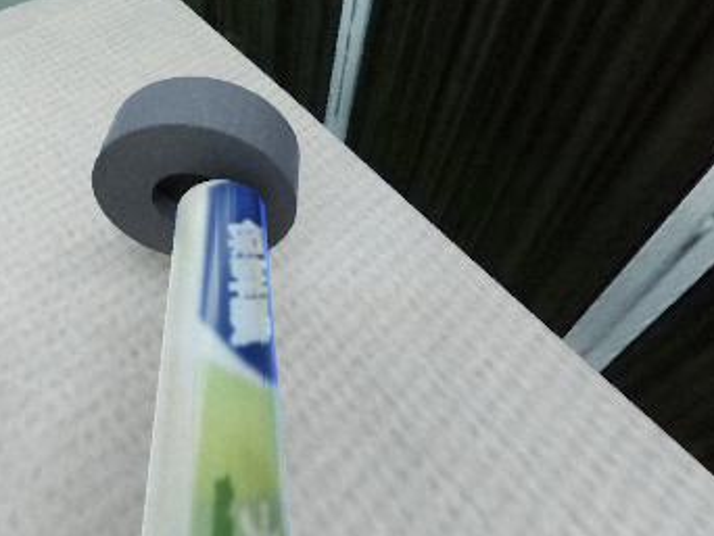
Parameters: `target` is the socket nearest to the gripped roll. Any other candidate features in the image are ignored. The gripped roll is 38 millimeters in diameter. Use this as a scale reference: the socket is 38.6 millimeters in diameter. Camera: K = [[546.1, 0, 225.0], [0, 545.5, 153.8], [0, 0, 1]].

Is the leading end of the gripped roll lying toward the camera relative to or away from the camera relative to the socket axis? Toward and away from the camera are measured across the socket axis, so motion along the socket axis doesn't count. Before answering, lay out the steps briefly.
Leading end at [221, 211], socket at [192, 202]
Gap along the axis ≈ 9.1 mm
Pushed straight in, it lands at [224, 195]
Its miss has a component of 13.1 px toward the camera
Scale that way ≈ 1.43 px/mm
Offset = 13.1 / 1.43 = 9.2 mm
So: Toward

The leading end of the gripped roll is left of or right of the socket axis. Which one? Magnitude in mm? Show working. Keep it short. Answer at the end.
Leading end at [221, 211], socket at [192, 202]
Gap along the axis ≈ 9.1 mm
Pushed straight in, it lands at [224, 195]
Its miss has a component of 29.2 px right
Scale that way ≈ 2.2 px/mm
Offset = 29.2 / 2.2 = 13.3 mm
So: Right, 13.3 mm

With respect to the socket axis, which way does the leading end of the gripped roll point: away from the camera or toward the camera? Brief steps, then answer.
Leading end at [221, 211]
50 mm back along its center line: [219, 305]
If it were straight, that would be at [202, 314]
The difference has a component of 10.4 px toward the camera
At about 1.39 px/mm, that's 10.4 / 1.39 = 7.5 mm
Its tail end leans asin(7.5 / 50) = 9° that way, so its leading end points away from the camera
So: Away

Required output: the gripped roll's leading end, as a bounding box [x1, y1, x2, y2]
[177, 177, 264, 241]

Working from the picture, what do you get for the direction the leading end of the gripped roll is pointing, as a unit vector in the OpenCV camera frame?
[0.00, -0.60, 0.80]
